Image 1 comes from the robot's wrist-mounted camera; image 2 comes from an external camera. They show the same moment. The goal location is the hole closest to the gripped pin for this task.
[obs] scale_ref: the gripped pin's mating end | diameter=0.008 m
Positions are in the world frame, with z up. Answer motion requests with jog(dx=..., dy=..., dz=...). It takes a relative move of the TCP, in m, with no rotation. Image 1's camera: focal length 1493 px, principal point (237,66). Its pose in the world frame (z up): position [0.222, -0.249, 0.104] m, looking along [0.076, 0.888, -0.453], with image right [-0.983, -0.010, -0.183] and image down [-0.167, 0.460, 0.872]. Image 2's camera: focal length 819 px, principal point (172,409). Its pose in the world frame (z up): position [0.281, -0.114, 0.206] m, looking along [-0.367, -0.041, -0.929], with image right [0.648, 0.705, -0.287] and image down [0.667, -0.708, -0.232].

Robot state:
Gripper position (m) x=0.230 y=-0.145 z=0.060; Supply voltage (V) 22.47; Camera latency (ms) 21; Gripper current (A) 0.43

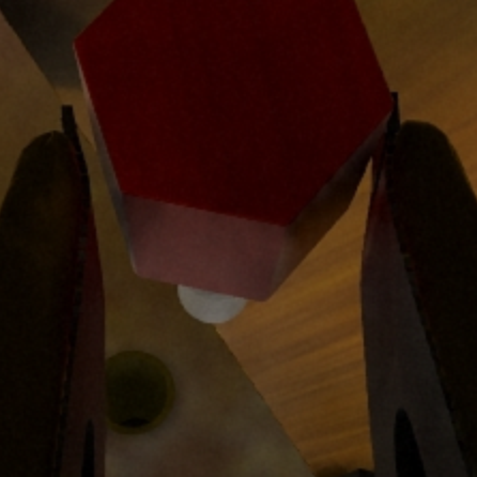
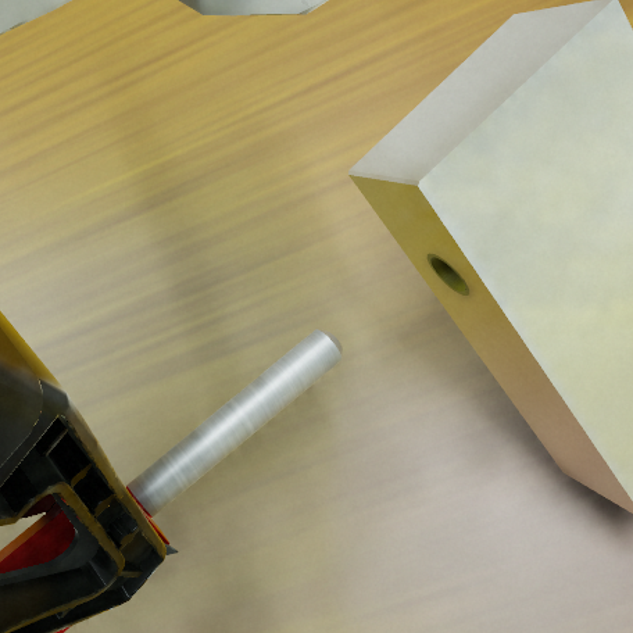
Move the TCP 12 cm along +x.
jog(dx=0.120, dy=0.000, dz=0.000)
